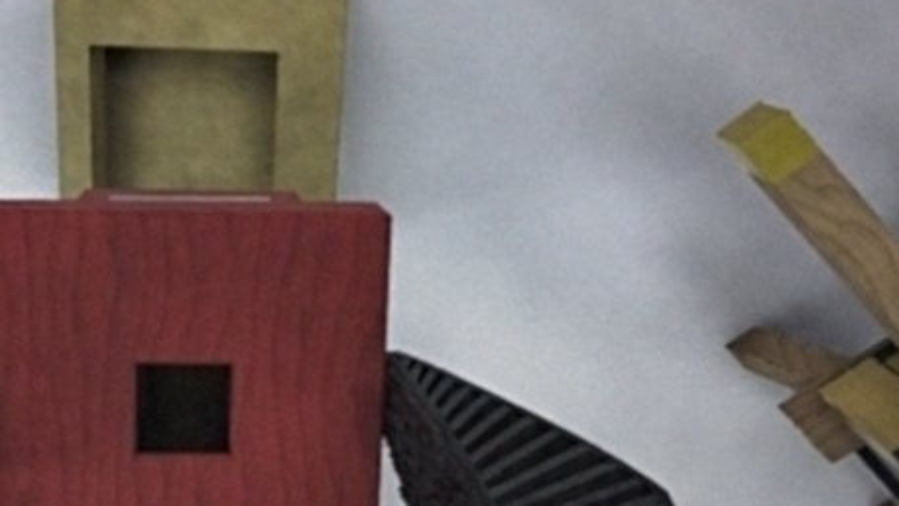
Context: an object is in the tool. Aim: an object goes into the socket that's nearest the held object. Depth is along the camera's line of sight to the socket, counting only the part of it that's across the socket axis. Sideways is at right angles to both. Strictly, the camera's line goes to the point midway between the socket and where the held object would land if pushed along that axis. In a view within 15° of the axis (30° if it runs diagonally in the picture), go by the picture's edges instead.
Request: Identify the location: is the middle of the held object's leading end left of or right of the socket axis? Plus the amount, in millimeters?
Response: right, 22 mm
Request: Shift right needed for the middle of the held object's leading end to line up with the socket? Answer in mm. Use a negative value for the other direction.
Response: -22
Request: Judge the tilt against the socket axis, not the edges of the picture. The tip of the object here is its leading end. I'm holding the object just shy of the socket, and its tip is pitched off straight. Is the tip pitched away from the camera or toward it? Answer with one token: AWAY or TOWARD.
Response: AWAY
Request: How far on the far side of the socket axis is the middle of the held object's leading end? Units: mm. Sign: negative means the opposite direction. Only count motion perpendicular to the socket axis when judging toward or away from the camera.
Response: 23
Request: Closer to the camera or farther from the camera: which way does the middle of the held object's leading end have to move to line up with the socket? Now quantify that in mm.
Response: closer, 23 mm
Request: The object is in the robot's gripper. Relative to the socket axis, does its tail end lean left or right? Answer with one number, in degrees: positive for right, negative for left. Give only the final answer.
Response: 4
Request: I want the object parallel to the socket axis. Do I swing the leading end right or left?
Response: right
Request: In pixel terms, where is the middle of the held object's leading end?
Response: [189, 292]
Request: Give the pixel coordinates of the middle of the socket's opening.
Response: [181, 141]
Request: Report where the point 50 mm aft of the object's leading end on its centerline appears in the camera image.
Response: [185, 369]
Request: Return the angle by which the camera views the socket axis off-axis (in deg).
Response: 16°
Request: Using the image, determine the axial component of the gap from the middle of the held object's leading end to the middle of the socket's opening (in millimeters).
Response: 41 mm
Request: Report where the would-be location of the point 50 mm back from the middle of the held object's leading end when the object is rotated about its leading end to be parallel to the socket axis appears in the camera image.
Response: [149, 396]
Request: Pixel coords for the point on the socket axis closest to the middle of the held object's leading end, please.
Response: [153, 179]
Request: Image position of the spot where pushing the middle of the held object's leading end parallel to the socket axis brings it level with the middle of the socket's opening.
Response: [211, 238]
